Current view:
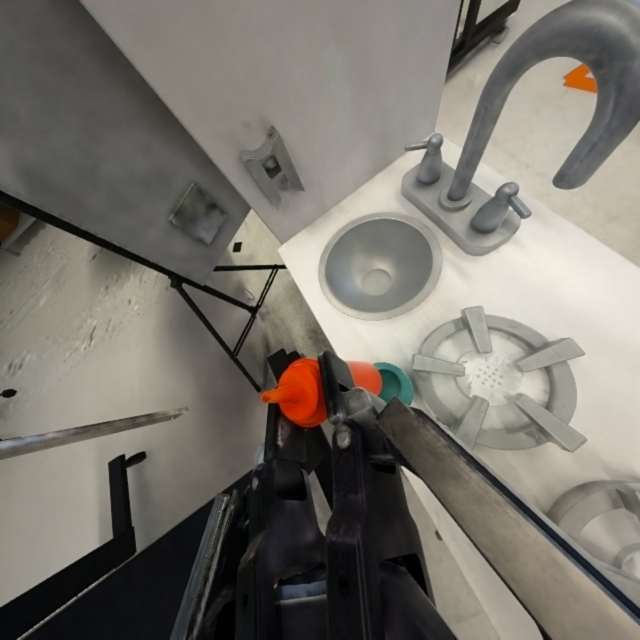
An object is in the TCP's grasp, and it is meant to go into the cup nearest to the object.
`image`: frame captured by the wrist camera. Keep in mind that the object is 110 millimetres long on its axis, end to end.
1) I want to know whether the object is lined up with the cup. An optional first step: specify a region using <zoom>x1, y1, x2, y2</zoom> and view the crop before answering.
<zoom>230, 290, 430, 490</zoom>
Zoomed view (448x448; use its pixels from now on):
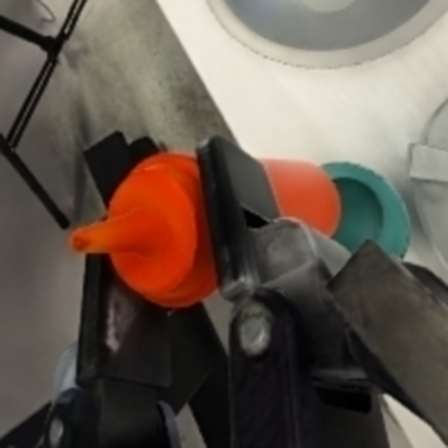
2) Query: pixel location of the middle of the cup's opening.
[344, 222]
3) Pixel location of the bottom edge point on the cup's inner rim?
[349, 285]
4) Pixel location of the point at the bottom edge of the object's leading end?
[300, 249]
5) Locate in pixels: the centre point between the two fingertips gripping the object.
[174, 192]
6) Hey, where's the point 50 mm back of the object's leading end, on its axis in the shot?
[235, 214]
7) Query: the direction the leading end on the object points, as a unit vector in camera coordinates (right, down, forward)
[0.55, 0.18, 0.81]
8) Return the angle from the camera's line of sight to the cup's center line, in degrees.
5°
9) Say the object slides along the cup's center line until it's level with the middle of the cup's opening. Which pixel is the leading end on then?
[299, 202]
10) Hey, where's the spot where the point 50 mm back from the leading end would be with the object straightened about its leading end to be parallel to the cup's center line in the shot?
[278, 210]
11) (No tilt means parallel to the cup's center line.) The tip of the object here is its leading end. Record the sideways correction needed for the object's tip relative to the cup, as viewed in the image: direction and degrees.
Left, 15°
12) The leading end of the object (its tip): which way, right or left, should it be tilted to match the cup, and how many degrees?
Left, 15°
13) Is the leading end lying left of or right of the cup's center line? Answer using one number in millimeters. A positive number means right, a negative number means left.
-17.0
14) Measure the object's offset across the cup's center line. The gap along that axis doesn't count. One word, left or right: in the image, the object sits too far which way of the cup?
left
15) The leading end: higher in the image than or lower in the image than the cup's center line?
higher
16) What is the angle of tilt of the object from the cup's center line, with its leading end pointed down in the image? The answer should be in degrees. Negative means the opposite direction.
-2
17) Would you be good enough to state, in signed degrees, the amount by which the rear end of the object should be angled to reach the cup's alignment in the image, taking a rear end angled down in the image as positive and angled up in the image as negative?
-2°
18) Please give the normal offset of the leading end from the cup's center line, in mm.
18.6 mm
